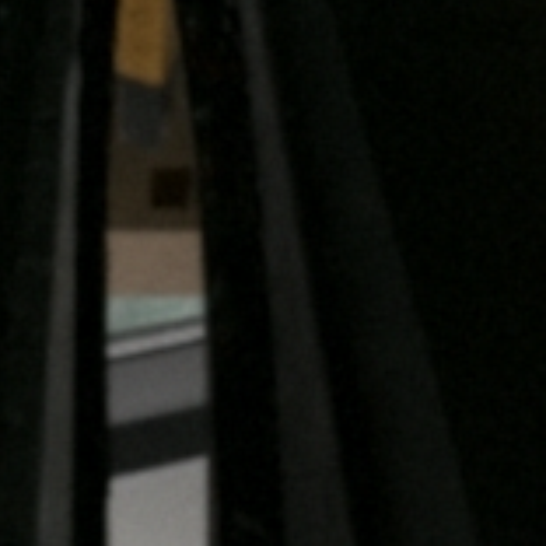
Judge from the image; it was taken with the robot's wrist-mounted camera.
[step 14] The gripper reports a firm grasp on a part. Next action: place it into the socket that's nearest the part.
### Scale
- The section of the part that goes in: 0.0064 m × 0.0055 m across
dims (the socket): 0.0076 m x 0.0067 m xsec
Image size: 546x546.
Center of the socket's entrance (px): [171, 188]
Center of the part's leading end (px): [147, 129]
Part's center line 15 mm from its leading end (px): [148, 70]
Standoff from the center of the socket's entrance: 18 mm
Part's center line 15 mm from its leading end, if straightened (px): [149, 67]
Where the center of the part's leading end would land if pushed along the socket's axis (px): [146, 187]

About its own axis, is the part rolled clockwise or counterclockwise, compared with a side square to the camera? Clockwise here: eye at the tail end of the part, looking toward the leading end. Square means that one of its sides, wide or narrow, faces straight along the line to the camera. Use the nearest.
Clockwise

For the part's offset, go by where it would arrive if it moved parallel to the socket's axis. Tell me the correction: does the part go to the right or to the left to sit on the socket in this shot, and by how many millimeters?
To the right, 4 millimeters

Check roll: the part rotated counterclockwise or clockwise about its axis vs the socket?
Clockwise

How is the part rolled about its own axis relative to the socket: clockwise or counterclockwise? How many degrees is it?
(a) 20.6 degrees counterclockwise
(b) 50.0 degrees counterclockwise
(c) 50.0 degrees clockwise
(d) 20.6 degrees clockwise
d
